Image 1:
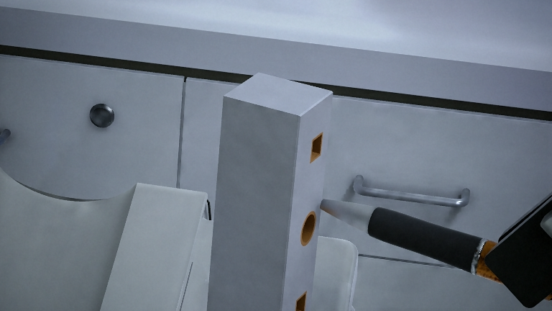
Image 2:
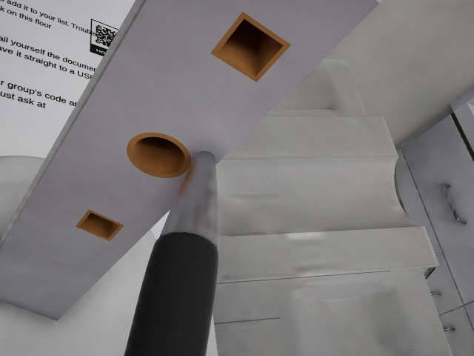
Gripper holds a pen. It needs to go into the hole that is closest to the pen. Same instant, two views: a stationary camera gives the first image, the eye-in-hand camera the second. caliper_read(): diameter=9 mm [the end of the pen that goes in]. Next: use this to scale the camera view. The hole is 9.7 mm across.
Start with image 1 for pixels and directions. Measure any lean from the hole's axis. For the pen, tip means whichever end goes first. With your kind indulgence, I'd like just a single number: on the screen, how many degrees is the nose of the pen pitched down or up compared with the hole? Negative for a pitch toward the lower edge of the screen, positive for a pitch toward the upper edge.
+3°
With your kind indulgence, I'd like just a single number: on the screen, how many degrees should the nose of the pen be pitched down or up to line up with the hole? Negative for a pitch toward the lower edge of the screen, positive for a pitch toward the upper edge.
-3°
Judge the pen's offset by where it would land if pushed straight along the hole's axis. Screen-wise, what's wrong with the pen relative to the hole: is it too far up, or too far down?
It's too far up on the screen.
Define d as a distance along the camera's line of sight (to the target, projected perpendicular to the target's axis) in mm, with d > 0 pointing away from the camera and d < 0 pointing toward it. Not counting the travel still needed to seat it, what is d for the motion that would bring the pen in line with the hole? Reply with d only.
-2.3
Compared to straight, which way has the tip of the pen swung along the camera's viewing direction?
Toward the camera
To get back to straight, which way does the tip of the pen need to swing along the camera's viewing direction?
Away from the camera
